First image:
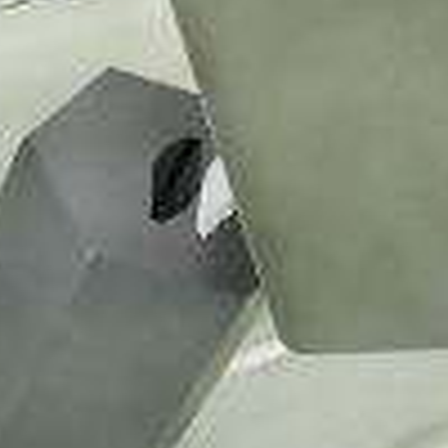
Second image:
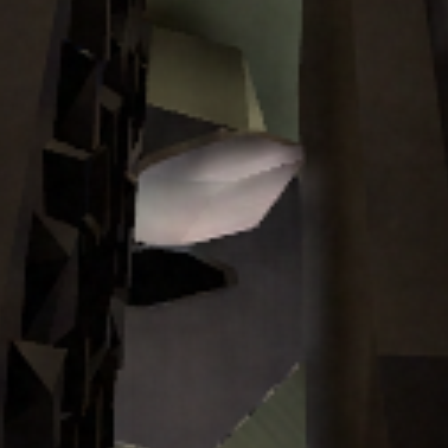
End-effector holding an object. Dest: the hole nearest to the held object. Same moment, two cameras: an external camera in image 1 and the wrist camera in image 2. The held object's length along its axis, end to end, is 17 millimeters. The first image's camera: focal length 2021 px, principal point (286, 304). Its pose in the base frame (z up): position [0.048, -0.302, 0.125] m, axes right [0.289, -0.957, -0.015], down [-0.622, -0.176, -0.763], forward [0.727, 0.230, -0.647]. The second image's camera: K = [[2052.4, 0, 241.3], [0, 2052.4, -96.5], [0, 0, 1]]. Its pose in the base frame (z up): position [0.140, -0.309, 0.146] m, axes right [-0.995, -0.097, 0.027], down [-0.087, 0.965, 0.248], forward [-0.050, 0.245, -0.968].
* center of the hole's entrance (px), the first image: (175, 178)
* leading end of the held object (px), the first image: (209, 200)
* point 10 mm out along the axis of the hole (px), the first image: (240, 60)
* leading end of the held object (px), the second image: (179, 227)
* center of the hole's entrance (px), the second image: (152, 275)
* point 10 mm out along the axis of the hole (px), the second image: (157, 272)
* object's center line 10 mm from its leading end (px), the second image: (208, 183)
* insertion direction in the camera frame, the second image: [-0.07, 0.19, 0.98]
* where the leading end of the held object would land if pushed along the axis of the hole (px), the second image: (178, 228)
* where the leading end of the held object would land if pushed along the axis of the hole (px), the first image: (204, 208)
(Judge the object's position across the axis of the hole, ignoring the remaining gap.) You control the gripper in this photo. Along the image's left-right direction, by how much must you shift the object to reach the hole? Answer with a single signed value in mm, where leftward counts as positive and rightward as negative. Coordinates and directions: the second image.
+1 mm
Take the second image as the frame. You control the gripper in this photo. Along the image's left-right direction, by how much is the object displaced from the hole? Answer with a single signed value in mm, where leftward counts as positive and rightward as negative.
-1 mm
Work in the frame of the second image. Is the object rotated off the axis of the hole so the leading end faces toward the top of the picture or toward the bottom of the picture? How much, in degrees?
down, 9°
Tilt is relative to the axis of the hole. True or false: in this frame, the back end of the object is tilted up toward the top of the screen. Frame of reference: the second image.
True
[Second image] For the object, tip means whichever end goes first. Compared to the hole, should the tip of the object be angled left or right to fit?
Right.
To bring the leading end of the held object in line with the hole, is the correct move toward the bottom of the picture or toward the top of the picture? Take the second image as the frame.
down
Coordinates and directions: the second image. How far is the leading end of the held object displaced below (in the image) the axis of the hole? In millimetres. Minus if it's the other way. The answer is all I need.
-2
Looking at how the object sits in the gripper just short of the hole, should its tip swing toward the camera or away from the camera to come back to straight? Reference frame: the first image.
Its tip should swing 5° toward the camera.
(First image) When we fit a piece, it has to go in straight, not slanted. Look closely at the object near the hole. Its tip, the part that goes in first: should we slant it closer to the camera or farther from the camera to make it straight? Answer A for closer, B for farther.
A
